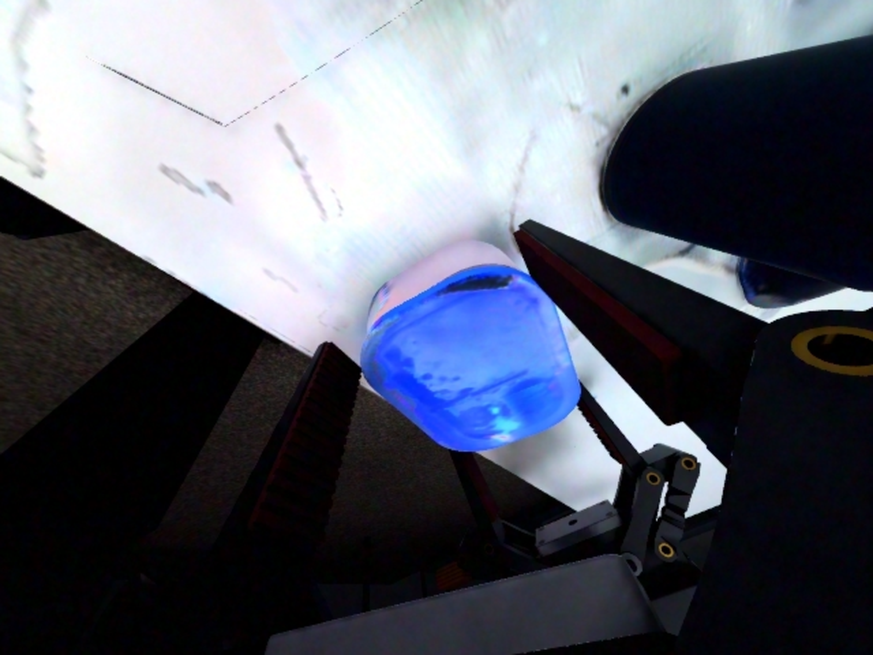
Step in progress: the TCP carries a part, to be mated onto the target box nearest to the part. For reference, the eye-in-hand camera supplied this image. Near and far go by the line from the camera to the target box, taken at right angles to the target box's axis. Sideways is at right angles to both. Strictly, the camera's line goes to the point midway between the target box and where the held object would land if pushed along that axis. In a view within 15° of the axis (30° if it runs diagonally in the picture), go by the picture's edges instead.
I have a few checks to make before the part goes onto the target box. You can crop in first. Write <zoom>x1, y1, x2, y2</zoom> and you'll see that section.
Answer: <zoom>210, 130, 610, 530</zoom>
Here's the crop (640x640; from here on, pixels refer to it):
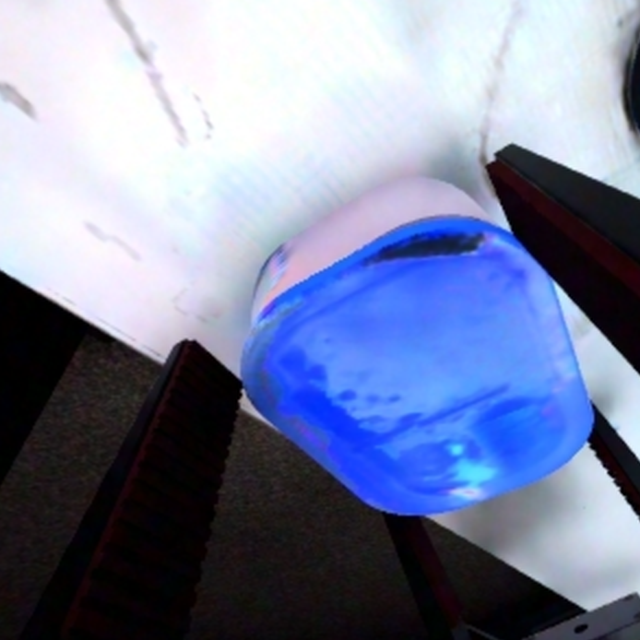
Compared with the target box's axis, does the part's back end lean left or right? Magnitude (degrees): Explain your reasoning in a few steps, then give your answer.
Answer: Leading end at (433, 402)
10 mm back along its center line: (441, 425)
If it were straight, that would be at (443, 424)
The difference has a component of 2.8 px left
At about 2.98 px/mm, that's 2.8 / 2.98 = 0.9 mm
Its back end leans asin(0.9 / 10) = 5° that way, so its leading end points right
=> Left, 5°
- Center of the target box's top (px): (431, 390)
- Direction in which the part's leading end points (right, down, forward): [-0.10, -0.61, 0.79]
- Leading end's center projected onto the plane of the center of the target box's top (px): (428, 390)
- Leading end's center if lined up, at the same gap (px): (436, 401)
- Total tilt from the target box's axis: 5°
